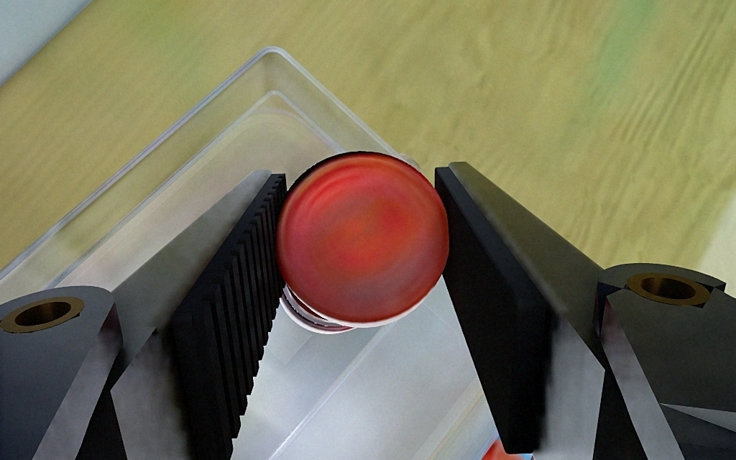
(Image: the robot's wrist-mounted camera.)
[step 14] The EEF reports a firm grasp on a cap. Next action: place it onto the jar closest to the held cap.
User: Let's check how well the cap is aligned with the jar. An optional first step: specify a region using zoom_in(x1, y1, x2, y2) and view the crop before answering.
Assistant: zoom_in(260, 70, 550, 360)
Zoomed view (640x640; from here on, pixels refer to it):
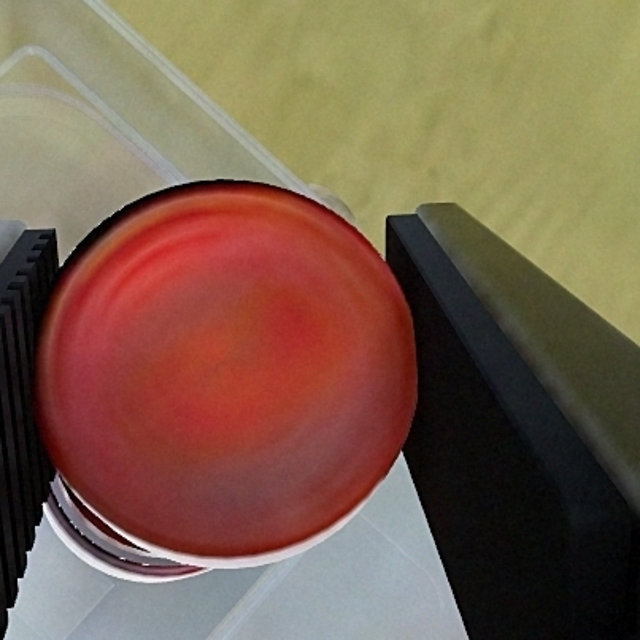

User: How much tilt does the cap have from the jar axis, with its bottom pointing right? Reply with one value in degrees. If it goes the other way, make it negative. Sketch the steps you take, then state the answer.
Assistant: Bottom at (226, 387)
10 mm back along its center line: (223, 364)
If it were straight, that would be at (243, 365)
The difference has a component of 19.2 px left
At about 11.55 px/mm, that's 19.2 / 11.55 = 1.7 mm
Its rear end leans asin(1.7 / 10) = 10° that way, so its bottom points right
So: 10
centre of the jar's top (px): (172, 434)
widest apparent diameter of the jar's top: 239 px
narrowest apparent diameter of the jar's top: 231 px
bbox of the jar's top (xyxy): [51, 319, 288, 554]
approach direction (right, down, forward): [-0.15, 0.22, 0.96]
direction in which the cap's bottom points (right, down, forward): [0.01, 0.23, 0.97]

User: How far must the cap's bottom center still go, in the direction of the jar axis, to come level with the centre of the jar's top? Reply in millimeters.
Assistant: Can't tell exactly when looking along the axis: probably 15 to 30 mm. A side view would help.
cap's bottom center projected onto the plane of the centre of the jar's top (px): (193, 432)
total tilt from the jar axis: 10°
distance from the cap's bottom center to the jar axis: 2.5 mm
